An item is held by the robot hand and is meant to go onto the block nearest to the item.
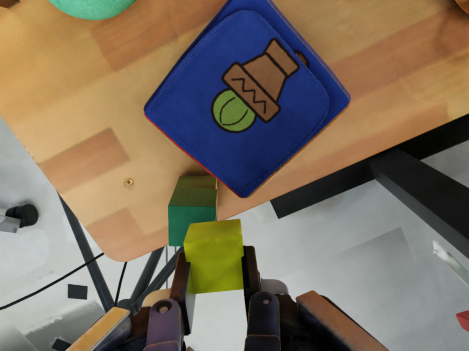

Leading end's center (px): [217, 244]
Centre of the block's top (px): [191, 227]
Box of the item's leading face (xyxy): [189, 218, 245, 269]
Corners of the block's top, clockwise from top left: [167, 205], [216, 207], [214, 248], [168, 246]
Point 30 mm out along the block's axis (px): [185, 255]
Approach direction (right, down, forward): [-0.02, -0.36, 0.93]
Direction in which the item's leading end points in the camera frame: [-0.02, -0.21, 0.98]
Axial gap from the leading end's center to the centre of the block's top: 17.2 mm
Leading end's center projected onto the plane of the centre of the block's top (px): [218, 229]
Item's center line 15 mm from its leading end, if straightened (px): [217, 259]
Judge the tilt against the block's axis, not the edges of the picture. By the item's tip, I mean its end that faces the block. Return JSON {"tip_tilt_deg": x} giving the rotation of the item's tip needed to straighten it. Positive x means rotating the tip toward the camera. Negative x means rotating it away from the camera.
{"tip_tilt_deg": 8.8}
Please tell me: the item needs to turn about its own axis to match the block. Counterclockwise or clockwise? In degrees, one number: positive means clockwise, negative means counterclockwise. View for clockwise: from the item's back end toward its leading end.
8.5
